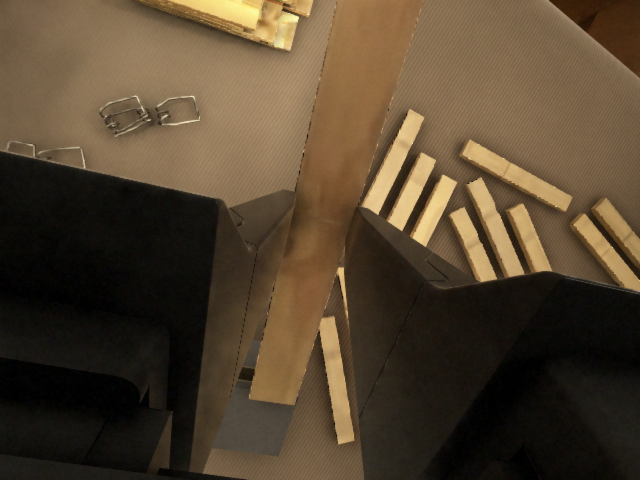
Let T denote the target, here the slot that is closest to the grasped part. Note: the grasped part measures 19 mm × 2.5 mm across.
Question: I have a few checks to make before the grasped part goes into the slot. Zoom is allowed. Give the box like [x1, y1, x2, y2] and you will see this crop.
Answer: [130, 220, 380, 470]
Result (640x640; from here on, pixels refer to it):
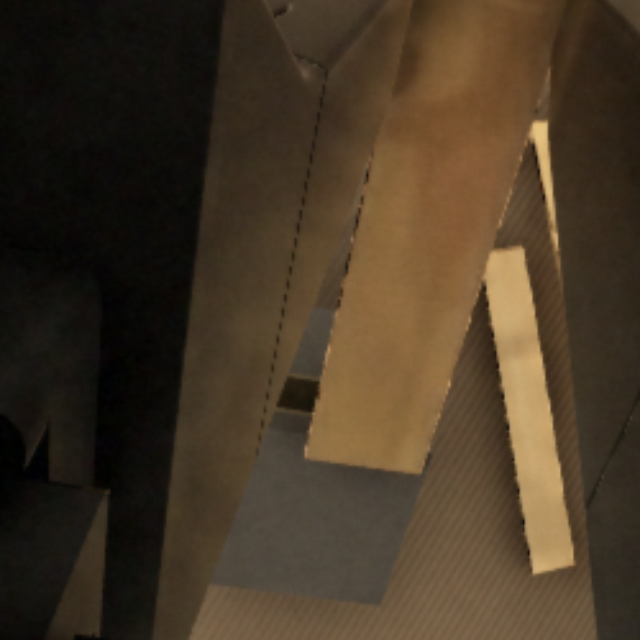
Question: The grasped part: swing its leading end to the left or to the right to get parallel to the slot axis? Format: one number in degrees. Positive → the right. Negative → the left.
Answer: -1
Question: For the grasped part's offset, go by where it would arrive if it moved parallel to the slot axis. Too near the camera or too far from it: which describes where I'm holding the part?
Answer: Too near the camera.
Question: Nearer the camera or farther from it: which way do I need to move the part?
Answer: Farther from it.
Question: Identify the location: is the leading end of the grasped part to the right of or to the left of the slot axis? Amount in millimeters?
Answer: right, 9 mm
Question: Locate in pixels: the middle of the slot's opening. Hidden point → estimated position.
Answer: (321, 397)
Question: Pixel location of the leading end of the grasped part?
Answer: (363, 459)
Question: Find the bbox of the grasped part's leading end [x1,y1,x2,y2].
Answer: [303, 444, 421, 474]
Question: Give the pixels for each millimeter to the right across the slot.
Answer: 5.7
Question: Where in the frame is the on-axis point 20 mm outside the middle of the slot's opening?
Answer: (341, 316)
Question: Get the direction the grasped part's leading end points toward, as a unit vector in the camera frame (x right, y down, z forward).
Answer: [-0.24, 0.85, 0.46]
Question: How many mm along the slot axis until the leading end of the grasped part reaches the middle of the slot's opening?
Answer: 3 mm
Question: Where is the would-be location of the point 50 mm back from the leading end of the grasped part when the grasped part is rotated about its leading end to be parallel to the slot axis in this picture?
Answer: (431, 226)
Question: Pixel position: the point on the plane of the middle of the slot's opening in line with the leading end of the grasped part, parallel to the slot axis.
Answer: (360, 471)
